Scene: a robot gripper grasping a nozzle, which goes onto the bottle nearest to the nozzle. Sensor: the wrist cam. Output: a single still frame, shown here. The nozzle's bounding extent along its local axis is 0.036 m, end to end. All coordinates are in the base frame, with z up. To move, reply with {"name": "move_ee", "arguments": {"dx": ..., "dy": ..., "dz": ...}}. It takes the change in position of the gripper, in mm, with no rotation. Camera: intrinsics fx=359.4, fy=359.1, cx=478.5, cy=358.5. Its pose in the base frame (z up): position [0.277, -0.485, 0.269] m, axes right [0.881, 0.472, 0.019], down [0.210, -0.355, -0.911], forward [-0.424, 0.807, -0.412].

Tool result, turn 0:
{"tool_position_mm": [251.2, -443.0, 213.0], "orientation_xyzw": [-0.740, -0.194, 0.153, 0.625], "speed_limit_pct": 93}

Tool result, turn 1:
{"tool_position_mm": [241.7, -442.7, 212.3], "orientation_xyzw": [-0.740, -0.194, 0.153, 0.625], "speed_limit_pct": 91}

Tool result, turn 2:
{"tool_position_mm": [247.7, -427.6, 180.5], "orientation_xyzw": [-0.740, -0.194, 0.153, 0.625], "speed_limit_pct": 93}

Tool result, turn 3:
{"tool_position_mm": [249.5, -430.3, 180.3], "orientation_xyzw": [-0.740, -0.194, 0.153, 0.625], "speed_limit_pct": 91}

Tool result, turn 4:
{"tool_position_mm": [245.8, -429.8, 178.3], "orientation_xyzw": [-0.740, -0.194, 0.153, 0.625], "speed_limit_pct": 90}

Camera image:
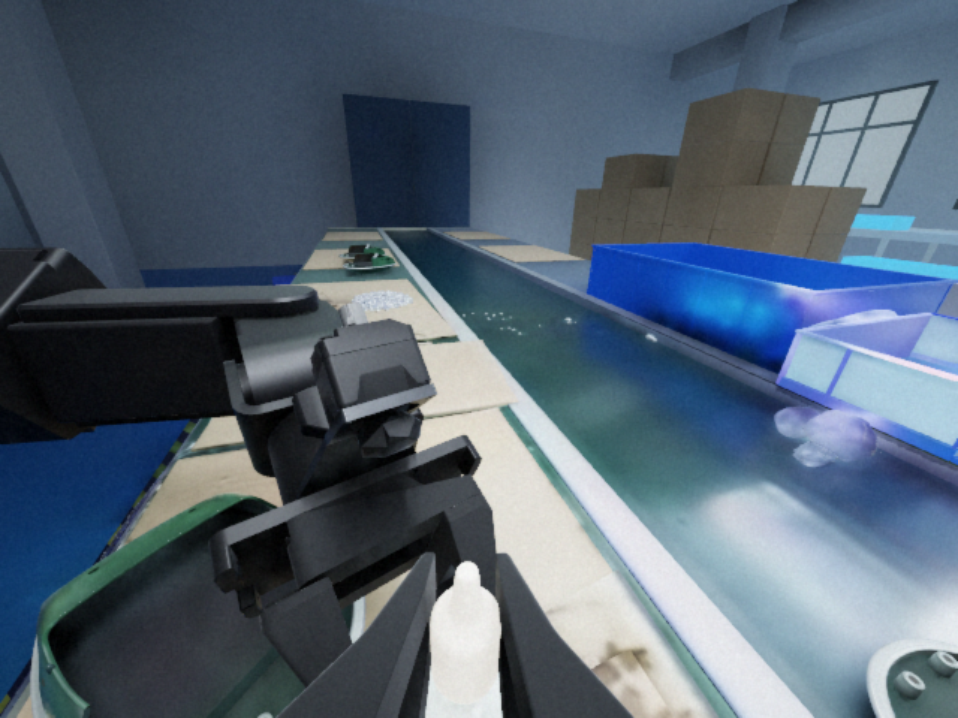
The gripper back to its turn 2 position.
{"name": "move_ee", "arguments": {"dx": 1.9, "dy": 2.2, "dz": 2.2}}
